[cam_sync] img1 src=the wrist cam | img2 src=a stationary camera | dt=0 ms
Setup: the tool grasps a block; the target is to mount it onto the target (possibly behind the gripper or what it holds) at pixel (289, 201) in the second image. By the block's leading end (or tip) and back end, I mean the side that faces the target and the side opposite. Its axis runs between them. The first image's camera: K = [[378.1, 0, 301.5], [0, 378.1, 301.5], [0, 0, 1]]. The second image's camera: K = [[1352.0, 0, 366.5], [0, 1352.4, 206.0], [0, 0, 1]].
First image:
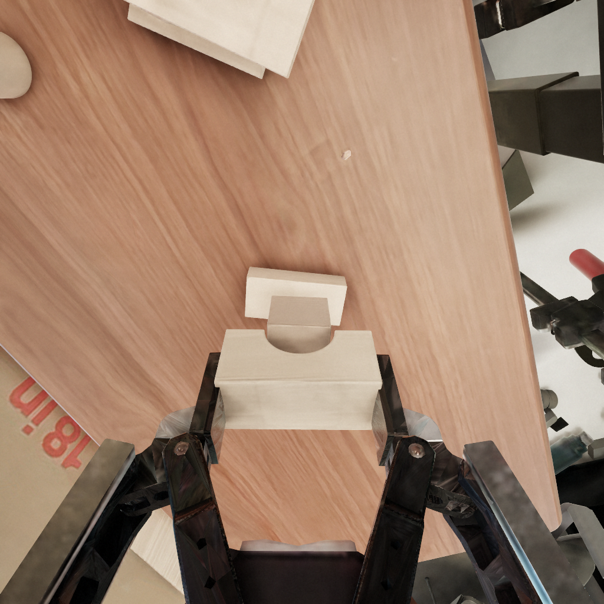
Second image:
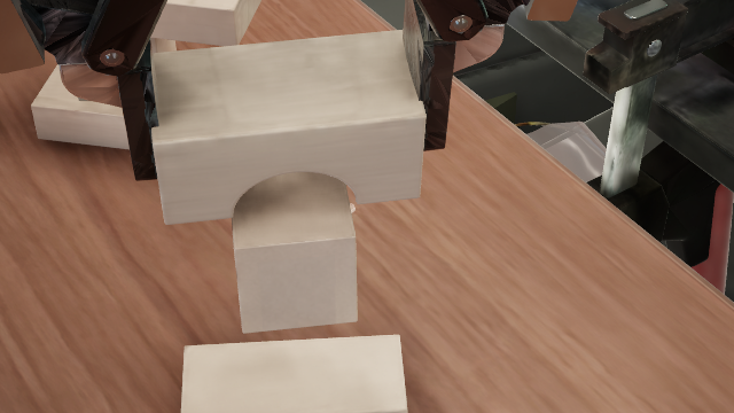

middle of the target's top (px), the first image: (297, 353)
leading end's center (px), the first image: (298, 353)
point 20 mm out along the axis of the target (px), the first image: (297, 382)
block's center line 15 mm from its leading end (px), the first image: (298, 379)
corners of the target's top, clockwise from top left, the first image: (266, 324), (332, 327), (327, 380), (266, 378)
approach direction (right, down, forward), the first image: [0.00, -0.47, 0.88]
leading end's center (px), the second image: (287, 167)
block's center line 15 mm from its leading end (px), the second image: (285, 124)
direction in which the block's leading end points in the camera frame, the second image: [-0.02, 0.65, 0.76]
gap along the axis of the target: 6.7 mm
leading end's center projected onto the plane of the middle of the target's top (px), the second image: (288, 188)
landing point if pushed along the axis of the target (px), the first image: (298, 345)
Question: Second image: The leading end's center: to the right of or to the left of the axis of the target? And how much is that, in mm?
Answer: 0.1 mm left
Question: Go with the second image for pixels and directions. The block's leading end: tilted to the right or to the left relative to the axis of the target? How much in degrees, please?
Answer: 0.9° left
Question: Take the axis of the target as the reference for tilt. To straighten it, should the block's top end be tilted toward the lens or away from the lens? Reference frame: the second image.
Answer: Away from the lens, 8.9 degrees.
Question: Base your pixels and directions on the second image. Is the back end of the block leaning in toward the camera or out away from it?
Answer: toward
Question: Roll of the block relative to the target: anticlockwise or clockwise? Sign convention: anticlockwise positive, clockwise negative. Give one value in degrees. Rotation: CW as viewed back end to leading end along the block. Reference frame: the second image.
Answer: 1.5
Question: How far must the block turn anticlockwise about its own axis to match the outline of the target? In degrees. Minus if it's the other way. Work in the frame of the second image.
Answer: -1.5
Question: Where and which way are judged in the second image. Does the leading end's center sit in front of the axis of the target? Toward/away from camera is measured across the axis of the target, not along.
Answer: no
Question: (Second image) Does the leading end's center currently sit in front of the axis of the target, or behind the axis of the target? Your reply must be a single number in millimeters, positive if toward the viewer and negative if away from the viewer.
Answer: -4.8
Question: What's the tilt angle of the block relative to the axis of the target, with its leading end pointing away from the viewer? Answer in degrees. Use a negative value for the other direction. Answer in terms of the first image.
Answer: -8.9
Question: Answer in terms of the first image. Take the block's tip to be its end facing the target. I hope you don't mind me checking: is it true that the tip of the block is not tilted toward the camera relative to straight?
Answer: No
